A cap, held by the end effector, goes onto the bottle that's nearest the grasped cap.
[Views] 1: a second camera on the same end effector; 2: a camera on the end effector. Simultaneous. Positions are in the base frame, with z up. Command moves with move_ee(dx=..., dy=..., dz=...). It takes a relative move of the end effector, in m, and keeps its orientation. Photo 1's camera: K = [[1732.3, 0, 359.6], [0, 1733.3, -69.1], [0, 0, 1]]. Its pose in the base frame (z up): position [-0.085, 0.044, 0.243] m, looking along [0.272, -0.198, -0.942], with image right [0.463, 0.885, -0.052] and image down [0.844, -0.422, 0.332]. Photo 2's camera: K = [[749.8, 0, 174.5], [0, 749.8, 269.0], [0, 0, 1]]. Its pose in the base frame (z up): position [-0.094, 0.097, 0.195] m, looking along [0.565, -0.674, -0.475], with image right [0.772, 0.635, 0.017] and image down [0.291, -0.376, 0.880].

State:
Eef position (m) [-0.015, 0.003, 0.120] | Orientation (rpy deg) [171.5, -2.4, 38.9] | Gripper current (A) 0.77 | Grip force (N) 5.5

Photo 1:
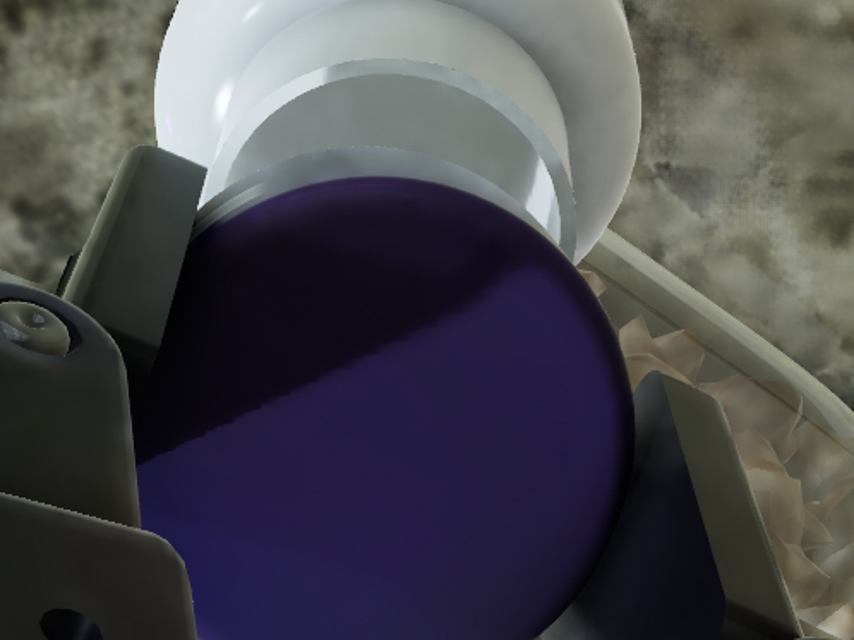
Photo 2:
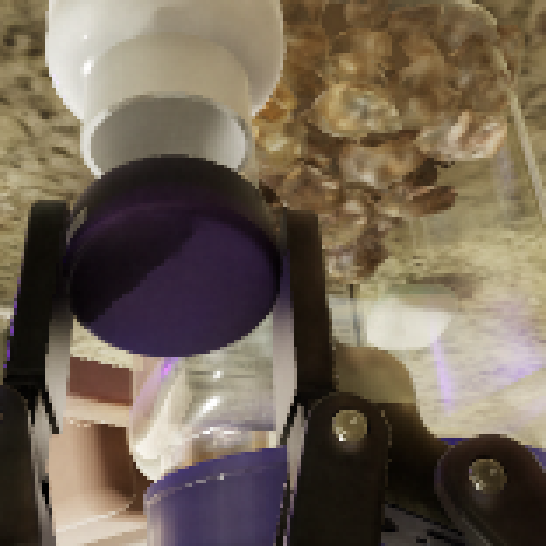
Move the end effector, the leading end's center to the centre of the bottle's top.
move_ee(dx=-0.003, dy=0.004, dz=-0.017)

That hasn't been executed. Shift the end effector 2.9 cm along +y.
move_ee(dx=0.000, dy=0.029, dz=0.000)
